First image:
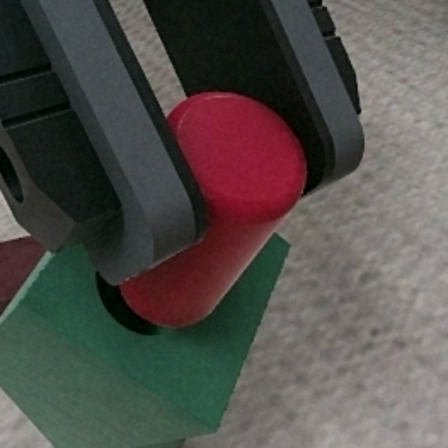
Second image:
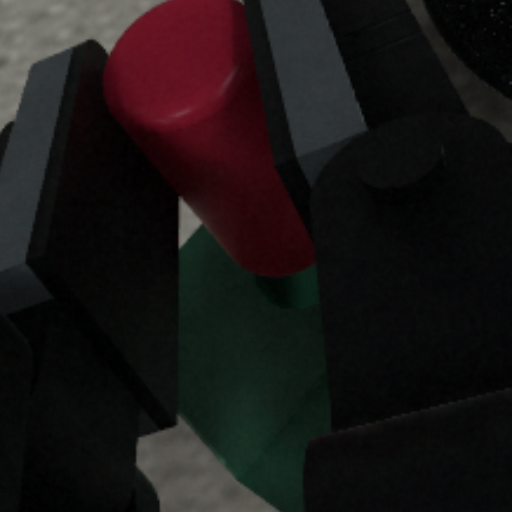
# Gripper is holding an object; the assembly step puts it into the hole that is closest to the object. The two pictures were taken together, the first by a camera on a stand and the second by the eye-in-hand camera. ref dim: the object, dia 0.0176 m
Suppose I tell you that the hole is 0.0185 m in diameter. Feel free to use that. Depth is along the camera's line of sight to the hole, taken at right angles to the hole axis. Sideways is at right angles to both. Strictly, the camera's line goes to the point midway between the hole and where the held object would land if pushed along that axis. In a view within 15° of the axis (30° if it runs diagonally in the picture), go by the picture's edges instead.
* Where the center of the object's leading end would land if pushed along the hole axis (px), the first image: (154, 289)
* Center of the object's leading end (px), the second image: (287, 221)
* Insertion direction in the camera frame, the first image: [-0.53, 0.30, 0.79]
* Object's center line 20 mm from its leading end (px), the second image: (229, 134)
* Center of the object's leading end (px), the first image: (168, 280)
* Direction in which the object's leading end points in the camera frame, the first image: [-0.31, 0.41, 0.86]
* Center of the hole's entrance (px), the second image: (313, 249)
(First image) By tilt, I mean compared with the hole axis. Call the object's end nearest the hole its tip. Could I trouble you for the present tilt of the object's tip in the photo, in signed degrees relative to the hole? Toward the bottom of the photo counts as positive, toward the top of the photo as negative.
+13°
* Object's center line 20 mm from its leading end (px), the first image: (202, 216)
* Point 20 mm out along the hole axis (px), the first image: (207, 239)
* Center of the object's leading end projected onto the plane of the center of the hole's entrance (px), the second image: (307, 243)
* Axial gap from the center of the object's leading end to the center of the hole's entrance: 5.2 mm
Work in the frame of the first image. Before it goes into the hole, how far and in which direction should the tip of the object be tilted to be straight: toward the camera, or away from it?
7° toward the camera
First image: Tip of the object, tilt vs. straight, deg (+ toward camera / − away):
-7°
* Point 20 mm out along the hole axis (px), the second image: (230, 156)
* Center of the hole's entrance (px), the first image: (147, 282)
